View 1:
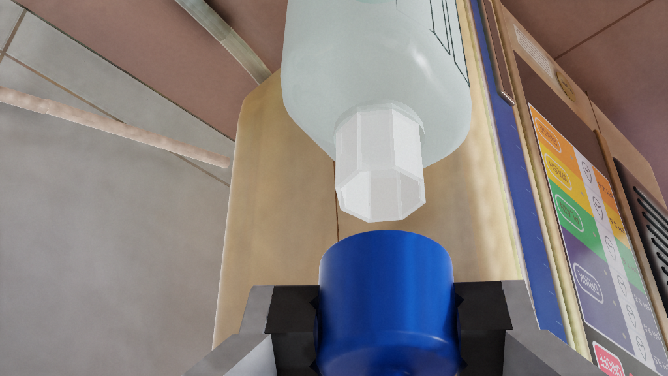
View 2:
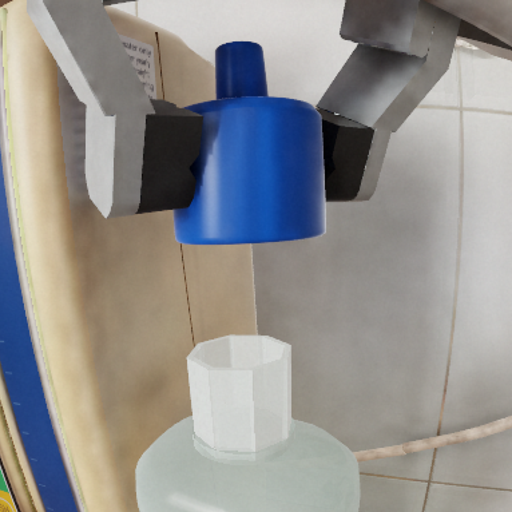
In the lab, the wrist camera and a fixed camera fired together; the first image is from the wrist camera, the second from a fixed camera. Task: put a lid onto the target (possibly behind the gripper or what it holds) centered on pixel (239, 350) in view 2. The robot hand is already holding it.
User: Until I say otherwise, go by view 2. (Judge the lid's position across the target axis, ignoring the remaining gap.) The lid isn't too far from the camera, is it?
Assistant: No, it isn't.
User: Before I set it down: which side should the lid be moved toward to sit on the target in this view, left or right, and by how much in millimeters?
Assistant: Left, 3.4 millimeters
